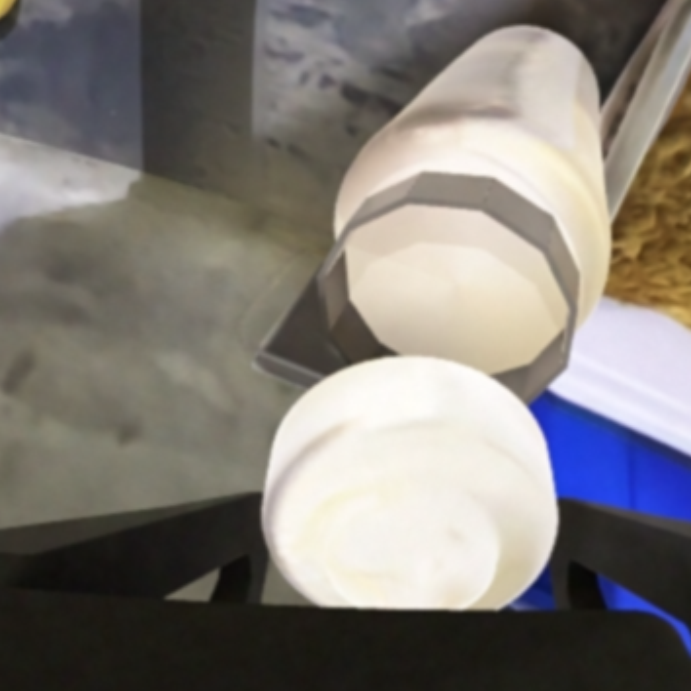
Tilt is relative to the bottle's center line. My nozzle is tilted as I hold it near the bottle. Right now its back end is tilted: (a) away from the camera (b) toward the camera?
b
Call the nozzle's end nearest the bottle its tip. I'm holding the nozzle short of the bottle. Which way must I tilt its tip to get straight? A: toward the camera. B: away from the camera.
A
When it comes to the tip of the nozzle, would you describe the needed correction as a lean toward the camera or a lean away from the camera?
Toward
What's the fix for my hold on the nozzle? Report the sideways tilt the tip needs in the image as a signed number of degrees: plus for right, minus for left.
13°
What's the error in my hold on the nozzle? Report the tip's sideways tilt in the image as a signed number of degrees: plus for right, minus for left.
-13°
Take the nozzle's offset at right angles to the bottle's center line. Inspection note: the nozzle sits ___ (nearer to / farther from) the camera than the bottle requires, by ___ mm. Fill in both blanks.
Farther from, 23.6 mm
